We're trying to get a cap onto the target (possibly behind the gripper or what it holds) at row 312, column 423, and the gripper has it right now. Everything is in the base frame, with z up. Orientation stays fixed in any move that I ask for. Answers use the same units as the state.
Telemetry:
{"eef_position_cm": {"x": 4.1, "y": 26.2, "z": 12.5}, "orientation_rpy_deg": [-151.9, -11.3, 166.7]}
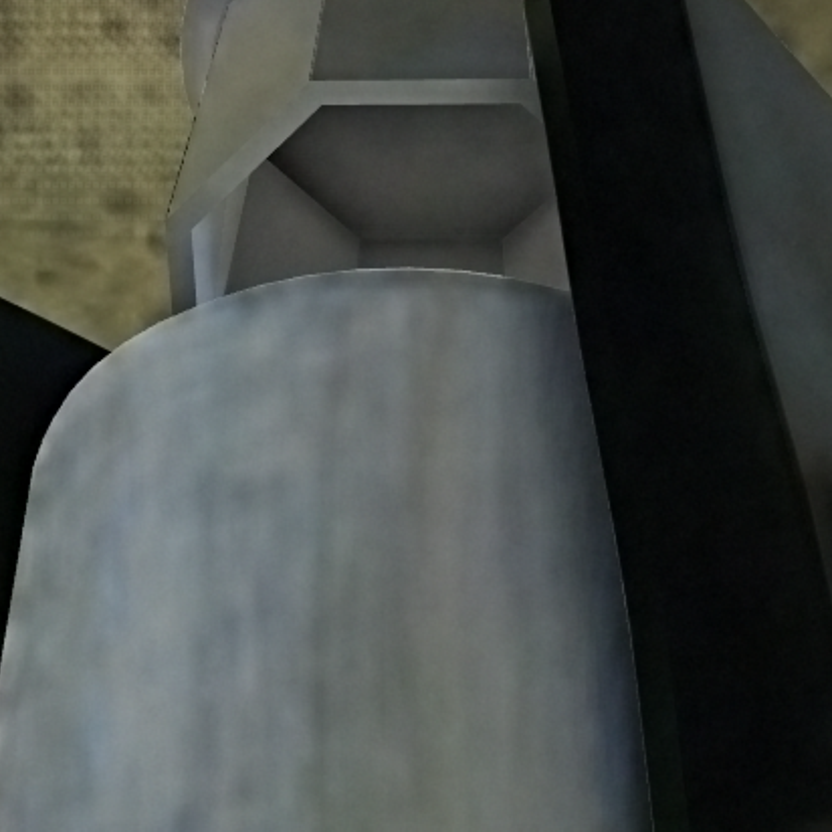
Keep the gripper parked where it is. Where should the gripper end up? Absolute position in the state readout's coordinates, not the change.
{"x": 4.1, "y": 26.2, "z": 12.5}
